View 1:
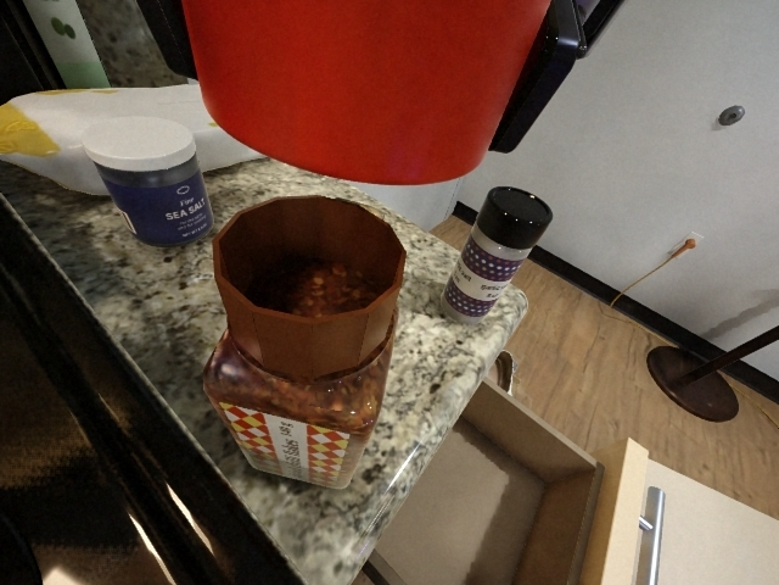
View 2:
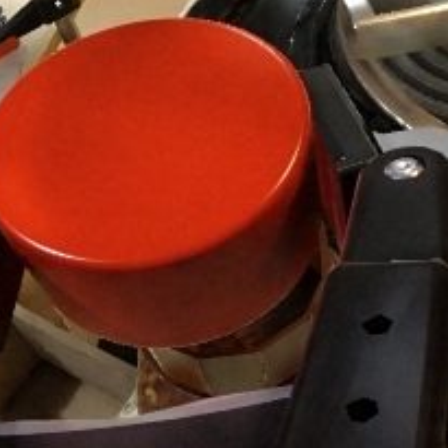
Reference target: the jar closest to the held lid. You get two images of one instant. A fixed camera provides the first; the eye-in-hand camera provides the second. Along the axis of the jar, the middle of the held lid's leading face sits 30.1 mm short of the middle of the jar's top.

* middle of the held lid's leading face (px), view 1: (355, 118)
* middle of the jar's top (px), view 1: (315, 246)
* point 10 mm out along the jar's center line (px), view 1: (316, 214)
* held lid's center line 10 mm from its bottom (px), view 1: (361, 60)
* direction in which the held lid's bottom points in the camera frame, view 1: [-0.20, 0.66, 0.73]
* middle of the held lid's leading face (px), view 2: (172, 221)
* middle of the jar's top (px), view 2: (222, 261)
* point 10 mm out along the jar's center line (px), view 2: (216, 239)
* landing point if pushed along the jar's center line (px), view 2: (198, 294)
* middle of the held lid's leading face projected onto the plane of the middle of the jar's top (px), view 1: (344, 234)
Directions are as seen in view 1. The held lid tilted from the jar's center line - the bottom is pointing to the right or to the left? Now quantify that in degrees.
1° left
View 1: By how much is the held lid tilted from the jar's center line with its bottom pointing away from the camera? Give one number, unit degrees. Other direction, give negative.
0
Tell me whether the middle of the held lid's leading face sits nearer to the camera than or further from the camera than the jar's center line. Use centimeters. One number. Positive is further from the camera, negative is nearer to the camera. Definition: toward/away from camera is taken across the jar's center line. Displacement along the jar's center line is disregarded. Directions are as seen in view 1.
0.6
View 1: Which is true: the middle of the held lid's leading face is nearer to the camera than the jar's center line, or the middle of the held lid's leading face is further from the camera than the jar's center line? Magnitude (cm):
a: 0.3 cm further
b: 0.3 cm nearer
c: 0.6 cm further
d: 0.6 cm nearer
c
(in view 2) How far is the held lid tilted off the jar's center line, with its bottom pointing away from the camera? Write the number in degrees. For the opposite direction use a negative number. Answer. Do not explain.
0
